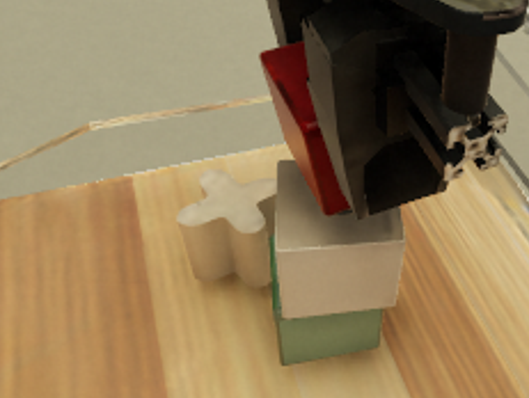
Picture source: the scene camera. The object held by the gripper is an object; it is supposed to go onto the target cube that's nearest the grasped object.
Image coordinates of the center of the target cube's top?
(339, 197)
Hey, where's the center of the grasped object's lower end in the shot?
(362, 159)
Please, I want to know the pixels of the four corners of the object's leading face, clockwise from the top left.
(285, 142), (393, 107), (441, 175), (325, 221)
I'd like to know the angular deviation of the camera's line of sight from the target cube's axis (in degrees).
44
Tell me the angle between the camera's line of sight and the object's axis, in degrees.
44
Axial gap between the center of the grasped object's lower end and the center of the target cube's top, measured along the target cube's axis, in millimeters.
5.4 mm
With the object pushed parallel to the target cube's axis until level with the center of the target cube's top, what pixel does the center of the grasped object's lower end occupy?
(362, 174)
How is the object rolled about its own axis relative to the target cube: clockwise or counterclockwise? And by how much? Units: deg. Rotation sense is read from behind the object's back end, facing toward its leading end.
17° counterclockwise
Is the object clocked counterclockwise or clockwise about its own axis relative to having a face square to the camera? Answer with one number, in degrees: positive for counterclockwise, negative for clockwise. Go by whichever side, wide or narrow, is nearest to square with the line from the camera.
16
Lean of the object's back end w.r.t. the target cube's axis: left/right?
Left
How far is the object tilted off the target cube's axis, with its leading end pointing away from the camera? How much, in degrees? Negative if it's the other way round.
4
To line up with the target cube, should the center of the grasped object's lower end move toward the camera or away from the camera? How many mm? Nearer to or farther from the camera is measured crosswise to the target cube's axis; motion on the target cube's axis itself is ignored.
8.7 mm toward
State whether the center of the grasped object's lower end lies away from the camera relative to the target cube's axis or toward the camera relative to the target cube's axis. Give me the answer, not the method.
Away
